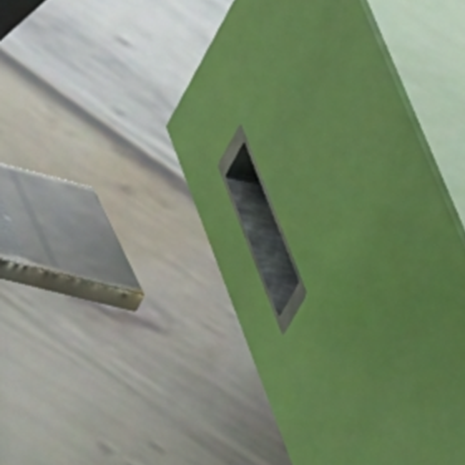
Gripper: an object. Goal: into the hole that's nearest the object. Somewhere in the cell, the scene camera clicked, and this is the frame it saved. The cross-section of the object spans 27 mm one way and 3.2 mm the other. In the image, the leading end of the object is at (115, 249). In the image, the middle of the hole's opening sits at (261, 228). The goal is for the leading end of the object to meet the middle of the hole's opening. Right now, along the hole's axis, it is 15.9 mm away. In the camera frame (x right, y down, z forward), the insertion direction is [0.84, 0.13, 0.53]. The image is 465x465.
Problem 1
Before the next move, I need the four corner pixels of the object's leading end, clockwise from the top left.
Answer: (94, 186), (146, 295), (136, 313), (84, 204)
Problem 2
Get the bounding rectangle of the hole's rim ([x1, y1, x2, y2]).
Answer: [224, 140, 299, 318]
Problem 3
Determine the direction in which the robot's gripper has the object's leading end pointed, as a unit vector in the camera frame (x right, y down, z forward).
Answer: [0.81, 0.19, 0.55]
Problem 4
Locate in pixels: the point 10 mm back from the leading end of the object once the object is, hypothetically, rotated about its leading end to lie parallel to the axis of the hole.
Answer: (51, 237)
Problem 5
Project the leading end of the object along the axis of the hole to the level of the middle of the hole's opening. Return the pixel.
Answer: (214, 267)
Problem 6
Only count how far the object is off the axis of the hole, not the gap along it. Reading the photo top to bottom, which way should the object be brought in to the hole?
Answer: Toward the top
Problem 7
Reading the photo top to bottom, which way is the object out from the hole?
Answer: Toward the bottom
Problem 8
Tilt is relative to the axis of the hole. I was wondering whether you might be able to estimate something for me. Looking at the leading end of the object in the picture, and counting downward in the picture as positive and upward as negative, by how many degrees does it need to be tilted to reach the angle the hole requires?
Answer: -3°
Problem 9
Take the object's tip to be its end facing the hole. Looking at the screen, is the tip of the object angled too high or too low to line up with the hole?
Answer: Too low
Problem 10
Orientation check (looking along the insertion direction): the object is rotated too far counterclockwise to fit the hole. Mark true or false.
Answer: True
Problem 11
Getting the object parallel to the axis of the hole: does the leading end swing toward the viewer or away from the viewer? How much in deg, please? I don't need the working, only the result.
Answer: Toward, 2°
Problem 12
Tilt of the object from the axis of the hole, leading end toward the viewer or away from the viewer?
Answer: Away
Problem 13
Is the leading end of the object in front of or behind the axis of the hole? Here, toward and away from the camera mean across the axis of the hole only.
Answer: Behind
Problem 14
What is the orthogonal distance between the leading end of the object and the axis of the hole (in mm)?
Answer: 14.0 mm
